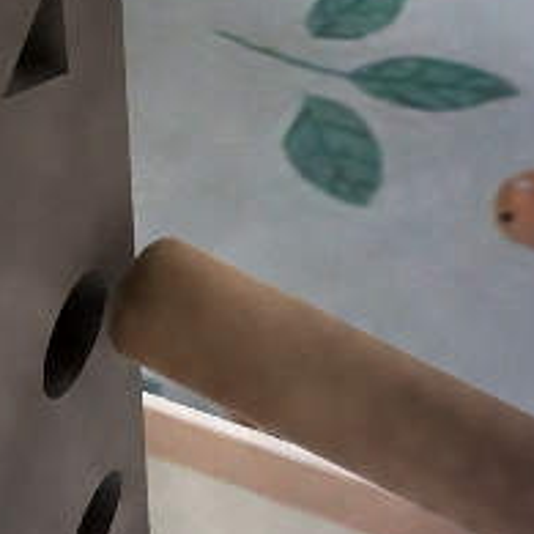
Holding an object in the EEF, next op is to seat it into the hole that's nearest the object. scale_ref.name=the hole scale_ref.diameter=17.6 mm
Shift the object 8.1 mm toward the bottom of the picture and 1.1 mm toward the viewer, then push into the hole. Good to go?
No. Swing the object's back end 6.6° toward the top of the picture and 17.9° toward the viewer, pivoting on its leading end. Then make that move, and push it straight in.
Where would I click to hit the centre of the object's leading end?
(119, 282)
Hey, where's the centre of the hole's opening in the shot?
(75, 334)
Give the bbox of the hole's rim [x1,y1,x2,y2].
[42, 267, 106, 399]
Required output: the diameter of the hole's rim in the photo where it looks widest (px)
139 px
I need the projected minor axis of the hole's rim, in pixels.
44 px
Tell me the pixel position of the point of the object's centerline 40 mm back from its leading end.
(407, 427)
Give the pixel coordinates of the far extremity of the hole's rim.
(96, 339)
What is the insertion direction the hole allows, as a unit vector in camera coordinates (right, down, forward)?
[-0.87, -0.30, 0.39]
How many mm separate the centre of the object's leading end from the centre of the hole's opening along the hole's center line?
2.7 mm
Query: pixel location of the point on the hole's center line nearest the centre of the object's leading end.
(94, 341)
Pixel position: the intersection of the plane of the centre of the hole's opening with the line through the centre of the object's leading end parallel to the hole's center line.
(100, 275)
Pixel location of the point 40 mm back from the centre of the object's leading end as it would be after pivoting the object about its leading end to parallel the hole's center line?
(430, 393)
